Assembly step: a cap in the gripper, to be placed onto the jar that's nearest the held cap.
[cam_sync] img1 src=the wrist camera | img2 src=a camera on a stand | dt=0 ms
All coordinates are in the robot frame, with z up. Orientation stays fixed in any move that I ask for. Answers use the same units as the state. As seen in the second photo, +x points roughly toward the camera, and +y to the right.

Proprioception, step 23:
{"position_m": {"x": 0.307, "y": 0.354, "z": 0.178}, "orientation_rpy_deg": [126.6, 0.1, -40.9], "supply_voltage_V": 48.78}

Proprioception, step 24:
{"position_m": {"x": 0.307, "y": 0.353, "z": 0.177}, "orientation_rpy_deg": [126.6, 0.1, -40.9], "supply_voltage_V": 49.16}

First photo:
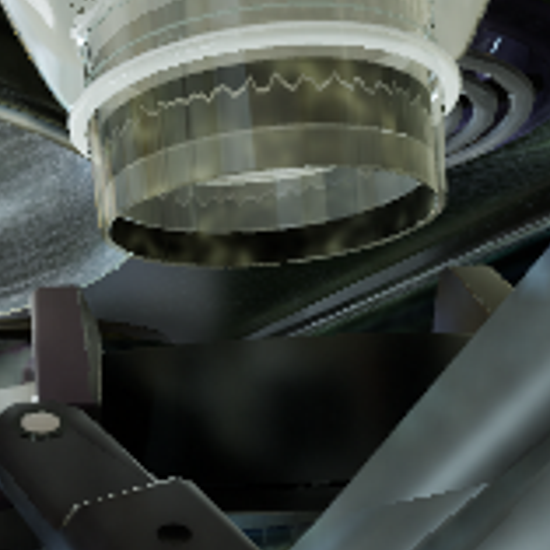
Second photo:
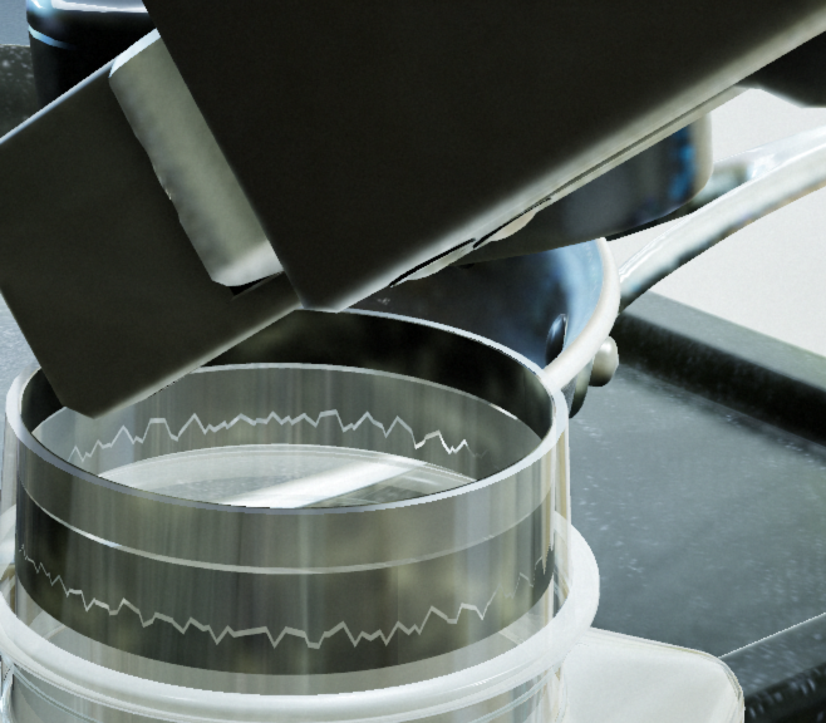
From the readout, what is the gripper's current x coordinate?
0.307

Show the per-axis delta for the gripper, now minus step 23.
{"x": 0.000, "y": -0.001, "z": -0.001}

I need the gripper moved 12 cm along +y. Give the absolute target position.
{"x": 0.307, "y": 0.473, "z": 0.177}

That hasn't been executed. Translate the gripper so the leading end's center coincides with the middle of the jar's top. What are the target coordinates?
{"x": 0.303, "y": 0.346, "z": 0.157}
